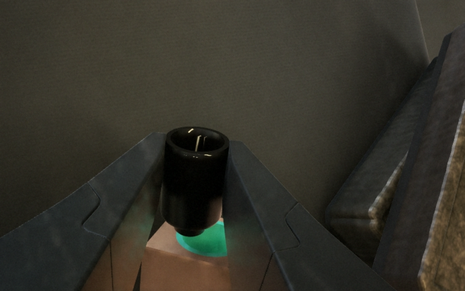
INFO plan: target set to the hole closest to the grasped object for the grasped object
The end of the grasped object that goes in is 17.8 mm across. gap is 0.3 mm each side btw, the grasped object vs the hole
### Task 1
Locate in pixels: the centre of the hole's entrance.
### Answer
(210, 236)

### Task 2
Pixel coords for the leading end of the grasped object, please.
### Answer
(189, 228)

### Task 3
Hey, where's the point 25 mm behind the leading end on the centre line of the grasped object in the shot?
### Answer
(196, 153)

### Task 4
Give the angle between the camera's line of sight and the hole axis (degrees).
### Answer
59.2°

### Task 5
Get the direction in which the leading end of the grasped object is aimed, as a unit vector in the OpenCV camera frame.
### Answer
[-0.12, 0.90, 0.42]

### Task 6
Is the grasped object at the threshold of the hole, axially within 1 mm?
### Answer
No

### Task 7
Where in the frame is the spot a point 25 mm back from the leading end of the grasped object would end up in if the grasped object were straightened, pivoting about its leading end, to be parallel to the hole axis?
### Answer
(197, 150)

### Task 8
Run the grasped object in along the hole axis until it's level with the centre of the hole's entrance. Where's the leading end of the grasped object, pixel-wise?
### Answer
(187, 247)

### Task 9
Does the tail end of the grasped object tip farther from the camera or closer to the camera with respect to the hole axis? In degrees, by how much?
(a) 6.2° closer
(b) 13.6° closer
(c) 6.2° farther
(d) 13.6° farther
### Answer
a

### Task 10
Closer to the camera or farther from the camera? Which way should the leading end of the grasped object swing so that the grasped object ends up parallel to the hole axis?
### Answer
Closer

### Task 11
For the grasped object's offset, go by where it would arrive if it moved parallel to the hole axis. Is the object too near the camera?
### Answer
Yes

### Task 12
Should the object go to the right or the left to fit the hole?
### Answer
It should go to the right.

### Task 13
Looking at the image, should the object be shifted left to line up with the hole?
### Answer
No

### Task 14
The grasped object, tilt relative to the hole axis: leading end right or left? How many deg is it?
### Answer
Right, 0.4°
